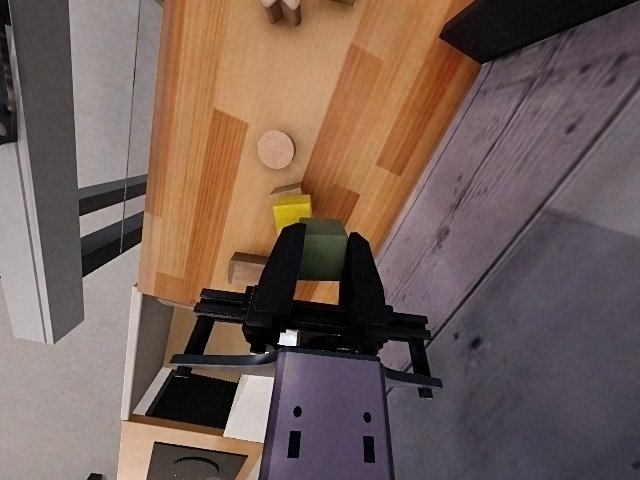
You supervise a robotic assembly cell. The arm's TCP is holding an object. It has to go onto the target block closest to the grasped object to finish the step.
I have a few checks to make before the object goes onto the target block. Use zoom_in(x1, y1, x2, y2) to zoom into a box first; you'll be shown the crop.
zoom_in(250, 170, 390, 310)
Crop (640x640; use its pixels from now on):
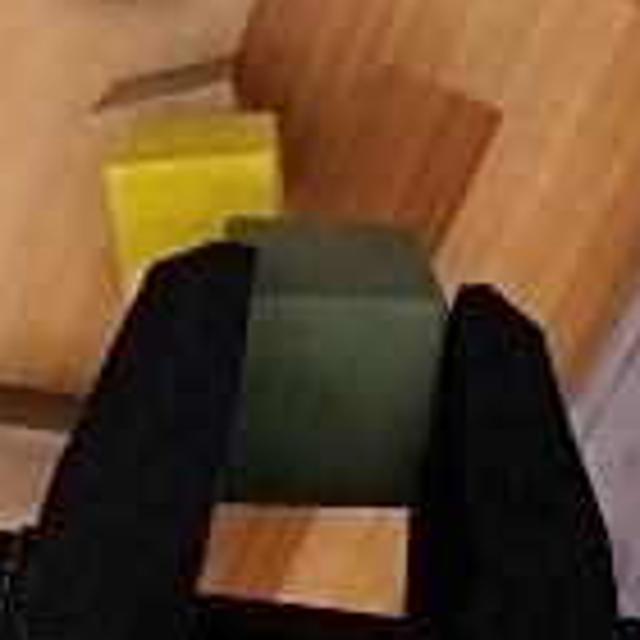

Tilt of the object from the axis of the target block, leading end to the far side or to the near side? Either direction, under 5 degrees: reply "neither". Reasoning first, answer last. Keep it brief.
If it were straight, the object would be seen about 25° from end-on
It's seen about 24° from end-on
Its tail end leans 25 - 24 = 1° to the near side, so its leading end points to the far side
So: neither

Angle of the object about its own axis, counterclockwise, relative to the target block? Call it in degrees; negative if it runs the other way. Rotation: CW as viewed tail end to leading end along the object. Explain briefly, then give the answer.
Across its leading end, its midline runs from (221,308) to (411,317)
Matched to the target block, that would run from (221,320) to (411,305)
So it's rolled about 8° clockwise
So: -8

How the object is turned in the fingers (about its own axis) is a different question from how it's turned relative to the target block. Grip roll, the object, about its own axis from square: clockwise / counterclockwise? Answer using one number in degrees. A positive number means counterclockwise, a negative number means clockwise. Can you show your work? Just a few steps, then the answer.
Across its leading end, its midline runs from (221,308) to (411,317)
Square in the fingers, that would run from (221,298) to (409,327)
So it's rolled about 7° counterclockwise
So: 7

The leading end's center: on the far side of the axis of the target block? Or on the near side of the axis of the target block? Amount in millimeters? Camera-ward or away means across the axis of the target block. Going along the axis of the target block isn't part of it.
2.0 mm to the near side

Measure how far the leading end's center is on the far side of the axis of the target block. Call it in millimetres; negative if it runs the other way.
-2.0

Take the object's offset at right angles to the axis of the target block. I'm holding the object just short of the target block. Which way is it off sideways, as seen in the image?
Right.

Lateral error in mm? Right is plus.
18.4 mm
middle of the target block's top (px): (200,240)
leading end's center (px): (316,312)
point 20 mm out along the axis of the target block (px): (190,287)
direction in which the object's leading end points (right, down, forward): [-0.03, -0.42, 0.91]
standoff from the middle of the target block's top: 30.7 mm
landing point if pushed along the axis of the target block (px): (310,237)
